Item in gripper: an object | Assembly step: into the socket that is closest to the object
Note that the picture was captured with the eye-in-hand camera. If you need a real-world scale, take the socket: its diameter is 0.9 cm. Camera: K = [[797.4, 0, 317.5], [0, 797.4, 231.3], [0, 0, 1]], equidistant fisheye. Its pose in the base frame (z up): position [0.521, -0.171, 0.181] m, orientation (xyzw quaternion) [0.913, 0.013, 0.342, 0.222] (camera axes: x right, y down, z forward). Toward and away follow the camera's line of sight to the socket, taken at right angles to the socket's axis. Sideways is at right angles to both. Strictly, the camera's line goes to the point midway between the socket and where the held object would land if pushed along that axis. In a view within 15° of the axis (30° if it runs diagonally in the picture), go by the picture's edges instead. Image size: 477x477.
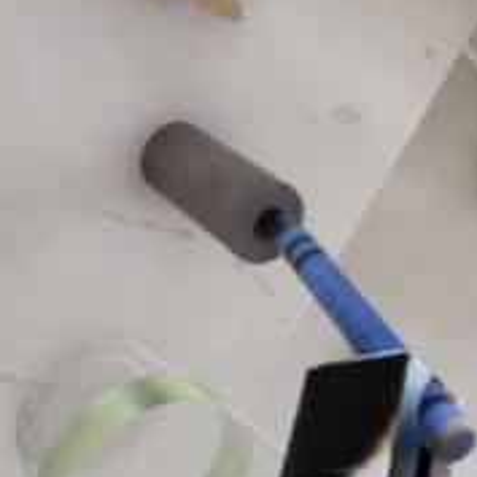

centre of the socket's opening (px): [269, 224]
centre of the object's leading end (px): [276, 219]
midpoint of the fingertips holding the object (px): [385, 379]
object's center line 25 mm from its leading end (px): [315, 269]
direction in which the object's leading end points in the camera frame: [-0.37, -0.43, 0.83]
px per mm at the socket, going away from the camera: 3.0
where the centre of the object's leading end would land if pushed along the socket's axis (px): [267, 213]
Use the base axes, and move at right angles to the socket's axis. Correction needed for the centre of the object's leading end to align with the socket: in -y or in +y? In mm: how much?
3 mm -y
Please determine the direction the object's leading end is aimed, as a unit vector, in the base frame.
[0.29, -0.01, -0.96]
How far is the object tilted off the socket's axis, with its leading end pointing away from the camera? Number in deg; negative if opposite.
14.4
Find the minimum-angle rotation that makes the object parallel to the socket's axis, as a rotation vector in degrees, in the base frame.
[1, 17, 0]
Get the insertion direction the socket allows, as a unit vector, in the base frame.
[0.00, 0.00, -1.00]
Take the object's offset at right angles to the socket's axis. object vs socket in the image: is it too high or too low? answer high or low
high
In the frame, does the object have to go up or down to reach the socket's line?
It has to go down in the frame.
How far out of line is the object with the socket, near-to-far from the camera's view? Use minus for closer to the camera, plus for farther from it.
-2 mm
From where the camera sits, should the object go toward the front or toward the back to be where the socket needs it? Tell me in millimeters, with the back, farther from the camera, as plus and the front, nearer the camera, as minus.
+2 mm
